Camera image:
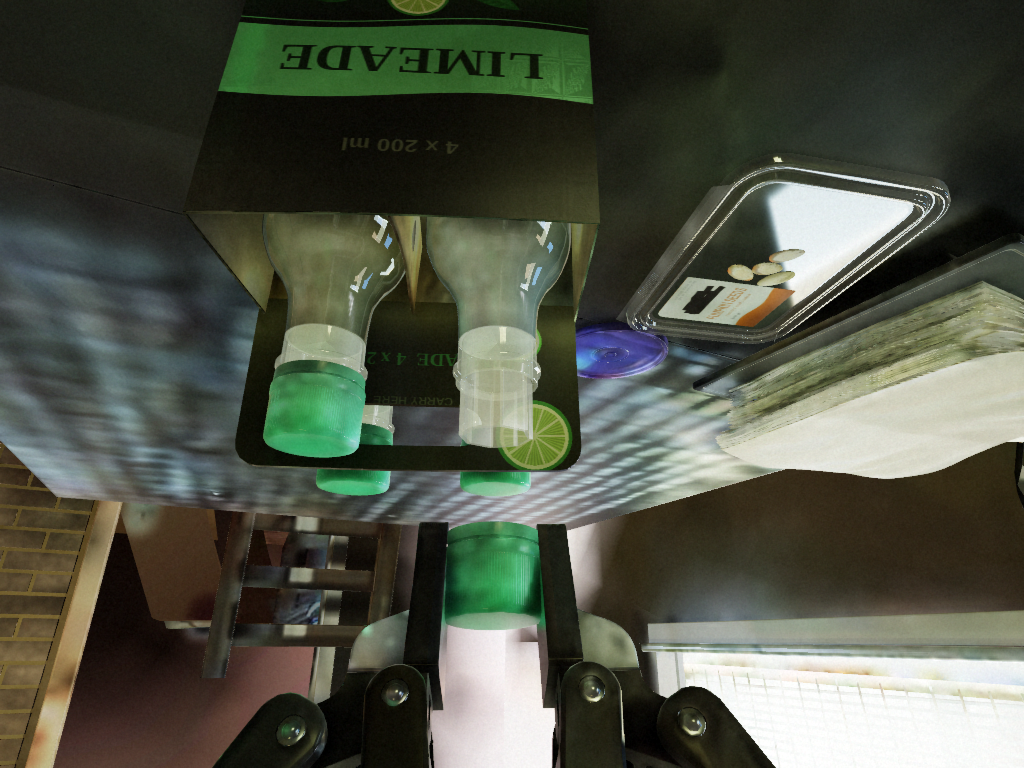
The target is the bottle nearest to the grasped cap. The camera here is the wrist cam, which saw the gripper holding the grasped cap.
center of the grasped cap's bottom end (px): (493, 537)
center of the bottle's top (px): (496, 437)
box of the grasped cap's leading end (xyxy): [444, 520, 541, 551]
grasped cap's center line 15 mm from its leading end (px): (492, 597)
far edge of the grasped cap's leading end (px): (493, 551)
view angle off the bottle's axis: 72°
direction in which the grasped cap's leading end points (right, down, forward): [-0.01, -0.84, 0.54]

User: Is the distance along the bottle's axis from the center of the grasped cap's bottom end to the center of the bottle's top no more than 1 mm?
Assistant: no
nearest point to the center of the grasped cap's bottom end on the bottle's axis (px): (495, 538)
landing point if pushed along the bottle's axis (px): (494, 434)

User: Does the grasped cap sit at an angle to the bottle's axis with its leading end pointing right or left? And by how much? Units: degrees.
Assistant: 1° left

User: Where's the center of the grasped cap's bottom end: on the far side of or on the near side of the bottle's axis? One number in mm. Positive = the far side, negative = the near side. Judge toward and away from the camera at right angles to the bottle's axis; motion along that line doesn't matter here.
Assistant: -2

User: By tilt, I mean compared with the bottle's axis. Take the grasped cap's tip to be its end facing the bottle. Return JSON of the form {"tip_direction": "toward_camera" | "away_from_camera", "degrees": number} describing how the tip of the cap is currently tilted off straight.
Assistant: {"tip_direction": "away_from_camera", "degrees": 9}

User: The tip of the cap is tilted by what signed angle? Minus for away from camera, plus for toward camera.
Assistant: -9°

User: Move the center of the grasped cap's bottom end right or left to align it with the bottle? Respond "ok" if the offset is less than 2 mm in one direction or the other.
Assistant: ok

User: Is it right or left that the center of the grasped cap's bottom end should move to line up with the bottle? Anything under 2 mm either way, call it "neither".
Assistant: neither
